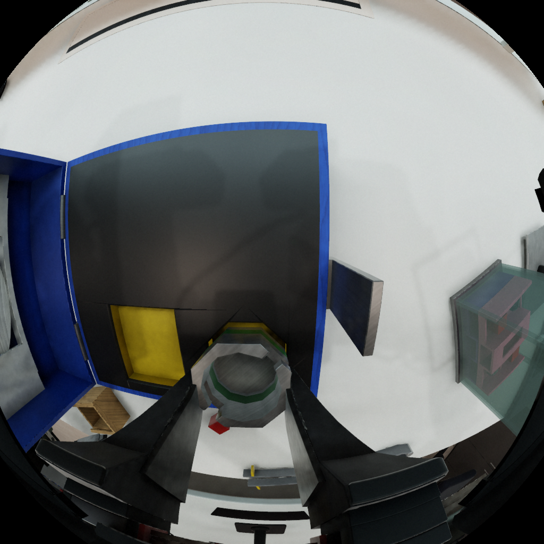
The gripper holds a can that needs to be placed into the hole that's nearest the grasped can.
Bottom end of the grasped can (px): (246, 363)
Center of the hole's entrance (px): (246, 358)
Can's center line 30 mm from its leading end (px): (240, 389)
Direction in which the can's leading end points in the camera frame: [-0.03, 0.02, 1.00]
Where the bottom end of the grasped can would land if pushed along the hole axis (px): (247, 359)
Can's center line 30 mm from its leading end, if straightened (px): (239, 401)
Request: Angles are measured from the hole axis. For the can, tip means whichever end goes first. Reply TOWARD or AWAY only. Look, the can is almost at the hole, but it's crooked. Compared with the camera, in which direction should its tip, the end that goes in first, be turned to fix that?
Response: TOWARD
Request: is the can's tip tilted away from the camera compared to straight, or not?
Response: yes
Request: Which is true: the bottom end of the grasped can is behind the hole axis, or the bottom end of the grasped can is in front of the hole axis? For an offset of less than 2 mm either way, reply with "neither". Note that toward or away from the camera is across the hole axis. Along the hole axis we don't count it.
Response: neither
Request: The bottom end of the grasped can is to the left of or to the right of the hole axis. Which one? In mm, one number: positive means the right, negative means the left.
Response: 0
